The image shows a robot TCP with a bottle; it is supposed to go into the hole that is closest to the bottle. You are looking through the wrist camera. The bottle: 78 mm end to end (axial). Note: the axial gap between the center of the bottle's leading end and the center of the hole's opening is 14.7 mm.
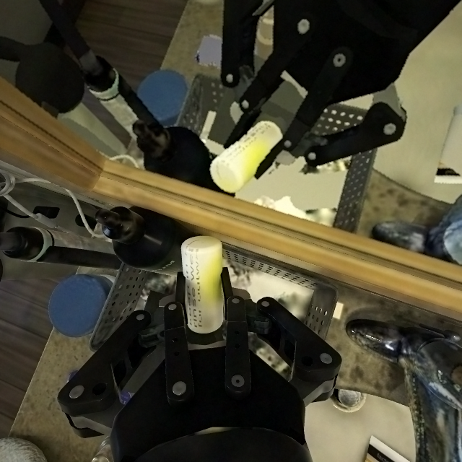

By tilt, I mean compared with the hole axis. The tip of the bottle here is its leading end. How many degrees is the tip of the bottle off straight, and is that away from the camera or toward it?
13°, away from the camera
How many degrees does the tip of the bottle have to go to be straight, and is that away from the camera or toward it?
13°, toward the camera
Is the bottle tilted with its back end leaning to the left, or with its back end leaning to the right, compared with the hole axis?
Left
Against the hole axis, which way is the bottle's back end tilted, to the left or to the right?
Left
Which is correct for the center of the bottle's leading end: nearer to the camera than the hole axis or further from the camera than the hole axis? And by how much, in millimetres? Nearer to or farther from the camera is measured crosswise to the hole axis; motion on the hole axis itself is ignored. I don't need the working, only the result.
2 mm nearer
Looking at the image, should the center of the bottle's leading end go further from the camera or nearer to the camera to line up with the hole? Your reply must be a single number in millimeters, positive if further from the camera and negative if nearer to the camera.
2
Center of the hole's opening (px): [199, 335]
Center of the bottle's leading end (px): [205, 323]
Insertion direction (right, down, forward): [-0.38, 0.90, 0.19]
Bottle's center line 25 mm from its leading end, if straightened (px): [215, 298]
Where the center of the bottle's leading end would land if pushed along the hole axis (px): [199, 337]
